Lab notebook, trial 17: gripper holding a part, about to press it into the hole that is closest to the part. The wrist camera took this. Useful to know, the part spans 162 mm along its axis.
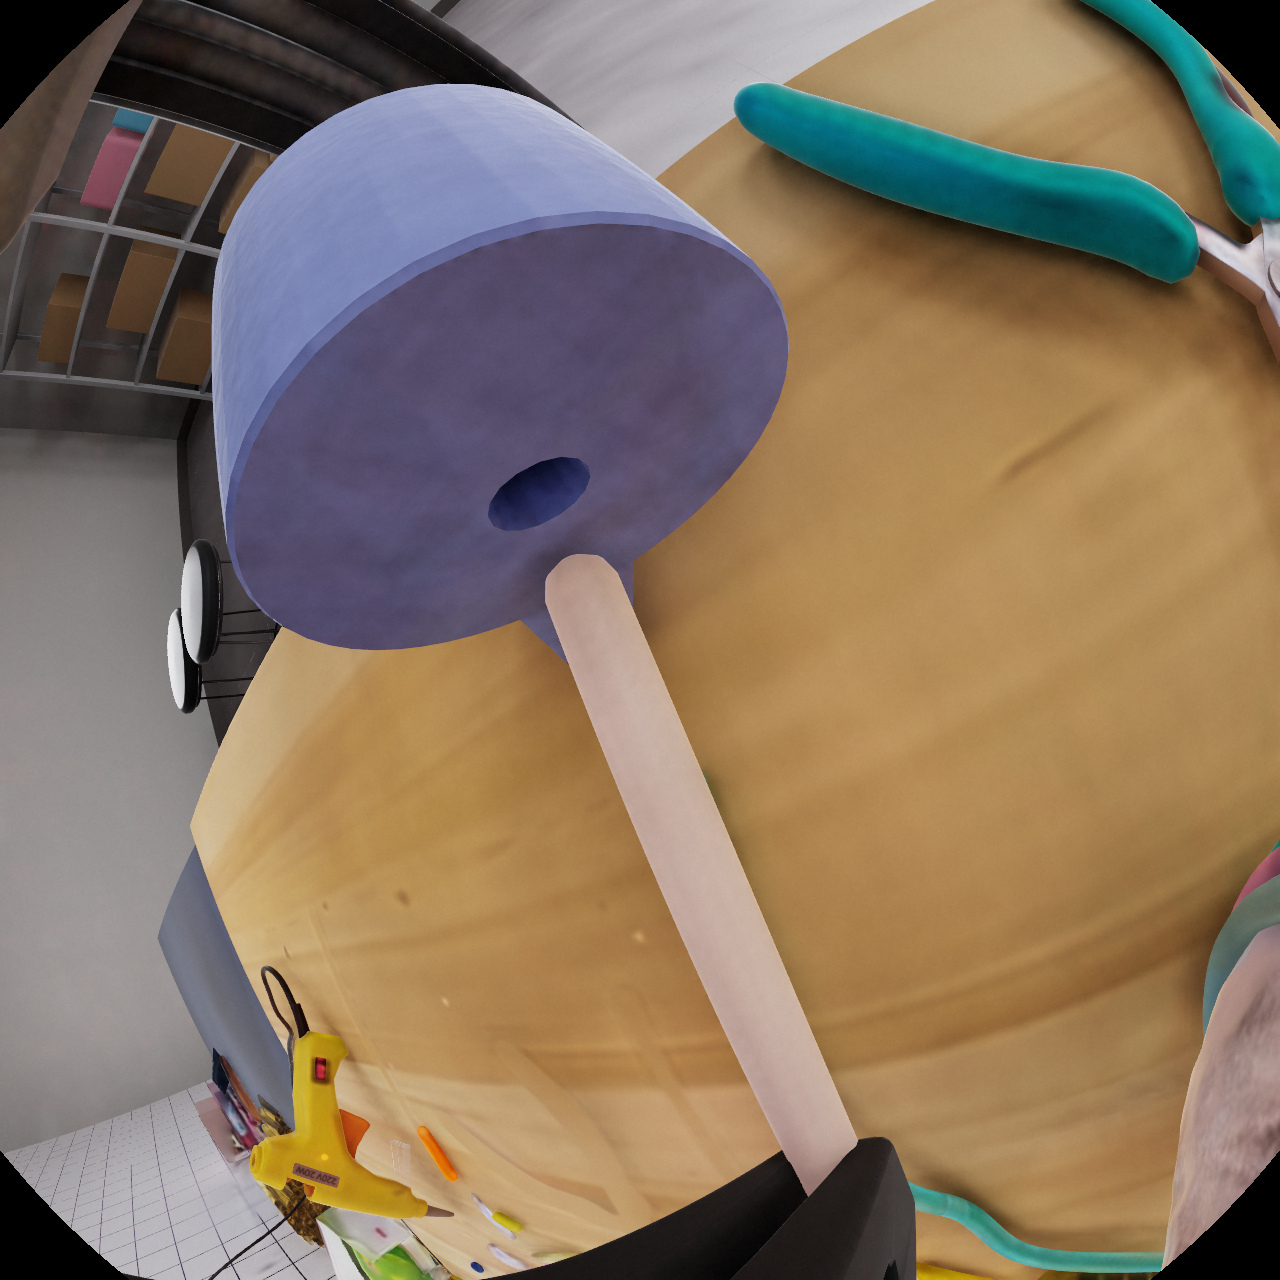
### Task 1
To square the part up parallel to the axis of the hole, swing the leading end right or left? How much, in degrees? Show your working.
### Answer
Leading end at [570, 561]
50 mm back along its center line: [769, 1024]
If it were straight, that would be at [817, 1003]
The difference has a component of 52.3 px left
At about 10.49 px/mm, that's 52.3 / 10.49 = 5.0 mm
Its tail end leans asin(5.0 / 50) = 6° that way, so its leading end points right
Final answer: left, 6 degrees

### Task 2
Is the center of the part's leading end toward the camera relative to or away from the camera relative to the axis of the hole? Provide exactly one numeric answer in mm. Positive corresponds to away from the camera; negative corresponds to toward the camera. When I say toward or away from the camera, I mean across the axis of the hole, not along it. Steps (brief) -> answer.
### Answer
Leading end at [570, 561], hole at [539, 495]
Gap along the axis ≈ 2.9 mm
Pushed straight in, it lands at [558, 538]
Its miss has a component of 46.5 px away from the camera
Scale that way ≈ 5.05 px/mm
Offset = 46.5 / 5.05 = 9.2 mm
Final answer: 9.2

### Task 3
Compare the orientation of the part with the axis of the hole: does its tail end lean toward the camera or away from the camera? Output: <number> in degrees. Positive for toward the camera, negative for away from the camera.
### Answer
-1

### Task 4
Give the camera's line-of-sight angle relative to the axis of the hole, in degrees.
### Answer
59 degrees

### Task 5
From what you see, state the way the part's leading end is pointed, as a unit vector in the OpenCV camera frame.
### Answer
[-0.39, -0.89, 0.23]

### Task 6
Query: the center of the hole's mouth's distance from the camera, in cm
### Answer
5.0 cm

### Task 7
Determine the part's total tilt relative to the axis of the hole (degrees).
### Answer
6 degrees
